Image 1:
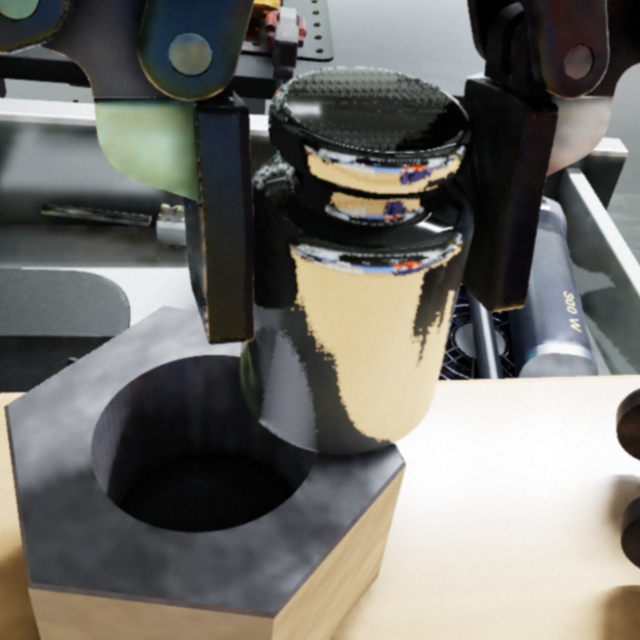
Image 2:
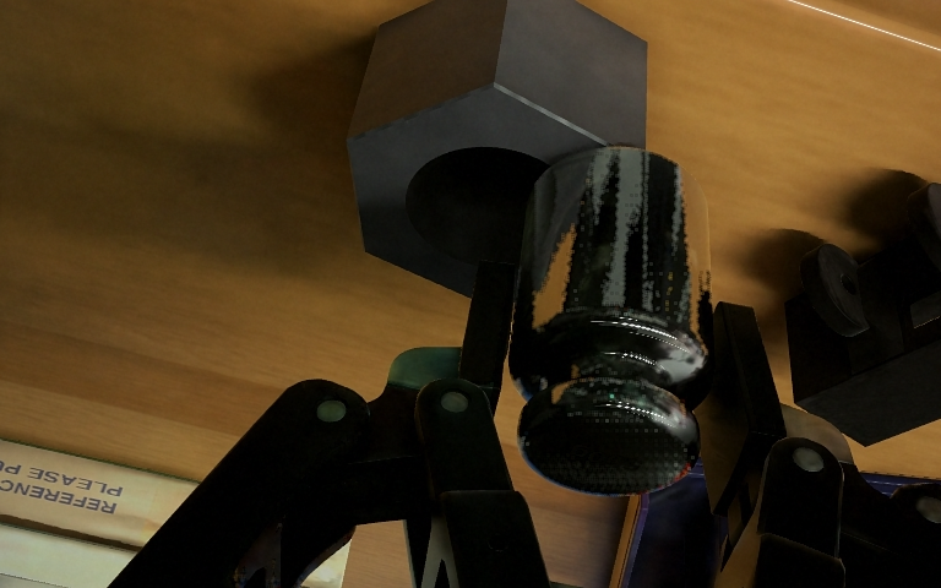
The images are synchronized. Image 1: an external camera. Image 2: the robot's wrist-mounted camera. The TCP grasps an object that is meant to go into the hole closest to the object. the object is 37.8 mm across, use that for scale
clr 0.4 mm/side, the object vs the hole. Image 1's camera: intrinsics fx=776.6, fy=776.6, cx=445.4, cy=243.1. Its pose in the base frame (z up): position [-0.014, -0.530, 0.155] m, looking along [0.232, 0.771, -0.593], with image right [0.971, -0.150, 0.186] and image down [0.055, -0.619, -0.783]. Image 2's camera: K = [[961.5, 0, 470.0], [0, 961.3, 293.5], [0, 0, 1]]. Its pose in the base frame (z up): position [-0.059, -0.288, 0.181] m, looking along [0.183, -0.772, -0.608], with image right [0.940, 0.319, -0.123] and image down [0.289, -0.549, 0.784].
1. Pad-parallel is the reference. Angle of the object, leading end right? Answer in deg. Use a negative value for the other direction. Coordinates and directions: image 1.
0
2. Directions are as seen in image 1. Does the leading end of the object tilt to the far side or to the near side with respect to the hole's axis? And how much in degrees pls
near side, 1°
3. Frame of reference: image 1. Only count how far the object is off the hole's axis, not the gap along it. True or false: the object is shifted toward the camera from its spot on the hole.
False
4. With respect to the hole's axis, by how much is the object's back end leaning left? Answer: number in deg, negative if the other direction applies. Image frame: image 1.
1
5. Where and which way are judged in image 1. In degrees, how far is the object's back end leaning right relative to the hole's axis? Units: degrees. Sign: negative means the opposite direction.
-1
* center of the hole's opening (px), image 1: (209,434)
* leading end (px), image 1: (339,379)
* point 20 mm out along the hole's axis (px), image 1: (210,355)
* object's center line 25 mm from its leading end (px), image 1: (352,281)
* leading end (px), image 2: (615,210)
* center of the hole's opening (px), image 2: (492,212)
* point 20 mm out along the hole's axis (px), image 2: (482,283)
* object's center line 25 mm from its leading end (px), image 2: (612,301)
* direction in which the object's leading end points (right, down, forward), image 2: [0.12, -0.77, 0.63]
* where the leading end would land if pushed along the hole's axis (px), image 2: (616,208)
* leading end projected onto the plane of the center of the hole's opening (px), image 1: (338,381)
